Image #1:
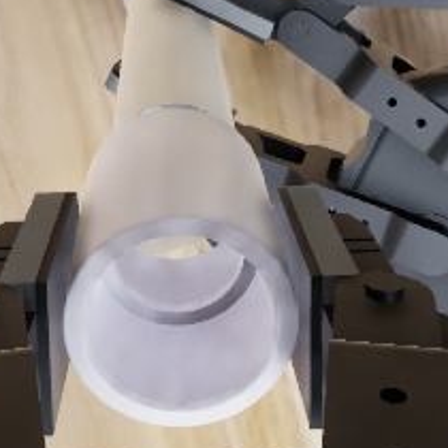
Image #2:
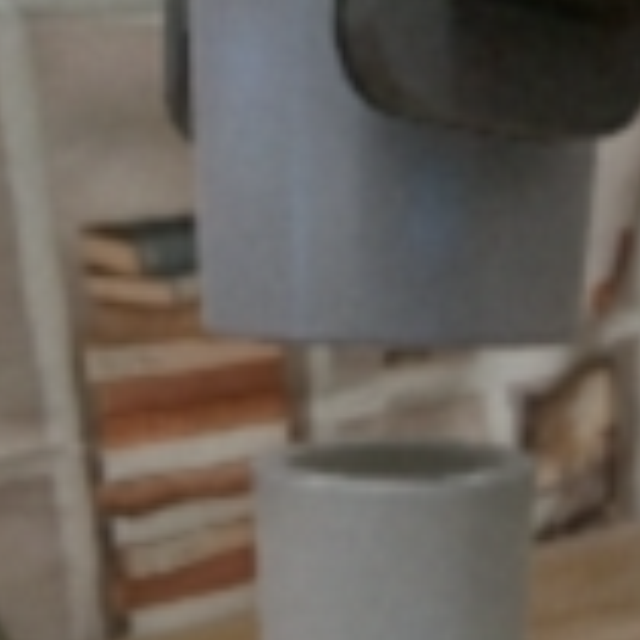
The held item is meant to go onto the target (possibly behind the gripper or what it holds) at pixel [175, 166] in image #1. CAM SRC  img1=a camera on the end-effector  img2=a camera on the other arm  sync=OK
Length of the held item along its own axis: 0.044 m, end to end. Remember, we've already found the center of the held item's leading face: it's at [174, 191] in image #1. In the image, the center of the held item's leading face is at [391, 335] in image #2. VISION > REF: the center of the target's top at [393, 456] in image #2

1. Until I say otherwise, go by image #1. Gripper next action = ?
It's lined up and straight, so slide it straight on.
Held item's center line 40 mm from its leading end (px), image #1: [180, 310]
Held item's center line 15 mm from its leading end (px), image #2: [395, 142]
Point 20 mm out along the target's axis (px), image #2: [392, 217]
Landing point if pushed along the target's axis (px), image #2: [391, 456]
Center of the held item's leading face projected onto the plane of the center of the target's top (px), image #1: [174, 167]
